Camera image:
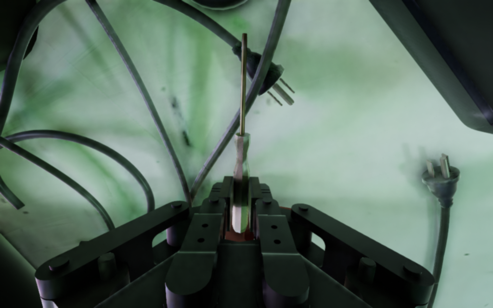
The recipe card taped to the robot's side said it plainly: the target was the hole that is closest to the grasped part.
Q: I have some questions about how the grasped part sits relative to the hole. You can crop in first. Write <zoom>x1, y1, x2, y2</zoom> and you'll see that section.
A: <zoom>190, 170, 290, 270</zoom>
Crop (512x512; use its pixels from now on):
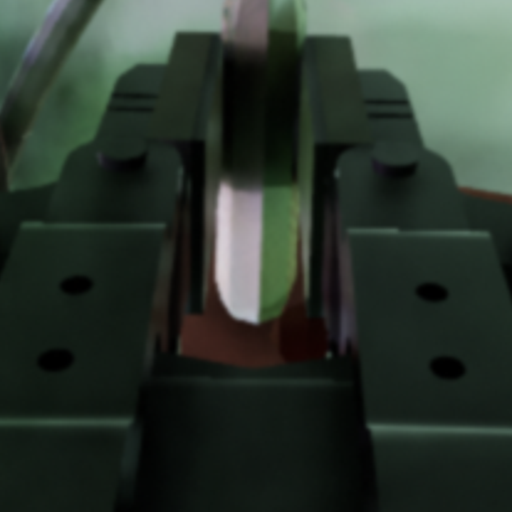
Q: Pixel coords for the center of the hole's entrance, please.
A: (313, 334)
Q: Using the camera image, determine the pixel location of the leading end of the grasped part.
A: (255, 298)
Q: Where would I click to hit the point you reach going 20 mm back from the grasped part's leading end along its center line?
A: (257, 187)
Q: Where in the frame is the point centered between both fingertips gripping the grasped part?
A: (261, 117)
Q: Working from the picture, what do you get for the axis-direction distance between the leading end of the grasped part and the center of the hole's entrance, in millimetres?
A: 3.0
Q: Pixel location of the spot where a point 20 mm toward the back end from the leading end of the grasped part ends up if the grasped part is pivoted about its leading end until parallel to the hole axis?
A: (253, 190)
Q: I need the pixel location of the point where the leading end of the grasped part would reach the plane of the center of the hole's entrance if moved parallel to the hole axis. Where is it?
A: (255, 314)
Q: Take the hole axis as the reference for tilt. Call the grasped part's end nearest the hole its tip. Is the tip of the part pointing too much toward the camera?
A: Yes
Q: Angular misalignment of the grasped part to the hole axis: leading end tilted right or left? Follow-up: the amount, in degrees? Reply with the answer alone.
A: 1.5 deg left
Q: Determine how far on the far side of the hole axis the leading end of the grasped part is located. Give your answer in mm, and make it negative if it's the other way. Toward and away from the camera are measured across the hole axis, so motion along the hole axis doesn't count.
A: 4.2
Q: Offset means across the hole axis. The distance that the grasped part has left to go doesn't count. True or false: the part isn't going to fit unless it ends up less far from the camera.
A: True
